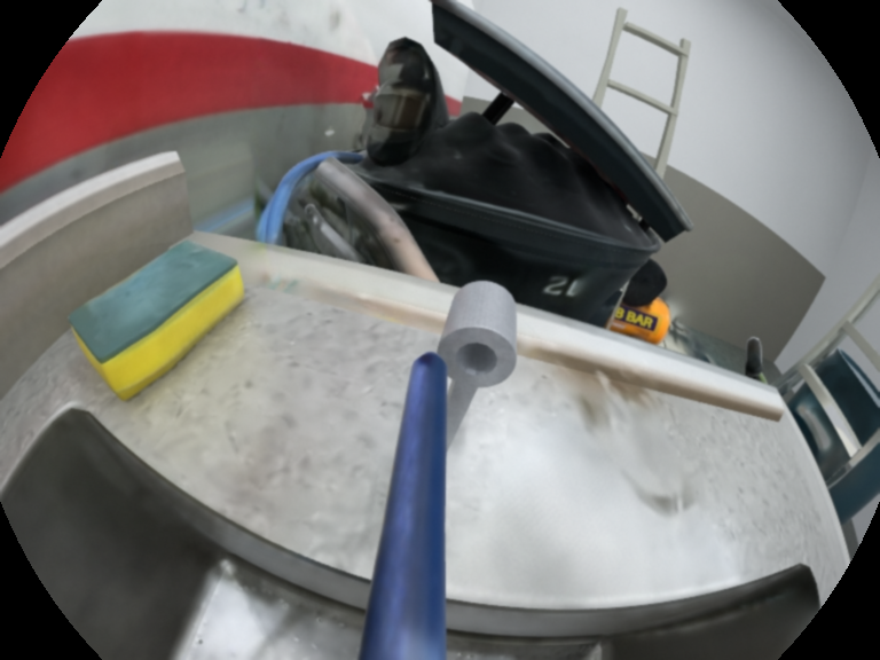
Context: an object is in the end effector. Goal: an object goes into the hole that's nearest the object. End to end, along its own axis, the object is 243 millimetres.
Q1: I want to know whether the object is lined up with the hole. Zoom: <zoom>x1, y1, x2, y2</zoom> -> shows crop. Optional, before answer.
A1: <zoom>350, 270, 540, 460</zoom>
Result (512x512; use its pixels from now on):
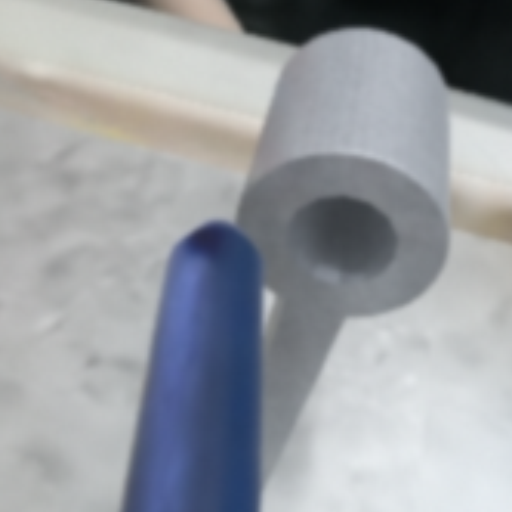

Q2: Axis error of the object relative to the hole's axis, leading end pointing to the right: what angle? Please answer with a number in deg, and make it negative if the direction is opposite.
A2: -8

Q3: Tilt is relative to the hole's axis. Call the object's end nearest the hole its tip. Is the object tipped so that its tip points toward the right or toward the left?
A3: Its tip points toward the left.

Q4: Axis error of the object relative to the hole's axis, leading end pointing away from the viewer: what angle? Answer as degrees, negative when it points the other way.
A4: +3

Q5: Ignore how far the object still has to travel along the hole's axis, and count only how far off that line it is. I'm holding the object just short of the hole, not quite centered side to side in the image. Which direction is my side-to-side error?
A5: Leftward.

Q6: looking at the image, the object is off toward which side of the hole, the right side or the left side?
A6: the left side

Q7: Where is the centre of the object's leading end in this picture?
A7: (218, 238)

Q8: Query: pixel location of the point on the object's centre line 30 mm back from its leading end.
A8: (196, 474)

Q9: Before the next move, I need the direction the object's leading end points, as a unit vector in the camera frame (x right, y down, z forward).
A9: [0.04, -0.56, 0.83]

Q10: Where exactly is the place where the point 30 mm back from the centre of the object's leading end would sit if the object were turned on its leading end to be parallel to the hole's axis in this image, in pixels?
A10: (142, 473)

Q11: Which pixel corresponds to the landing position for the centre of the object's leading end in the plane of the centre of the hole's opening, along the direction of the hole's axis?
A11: (225, 217)
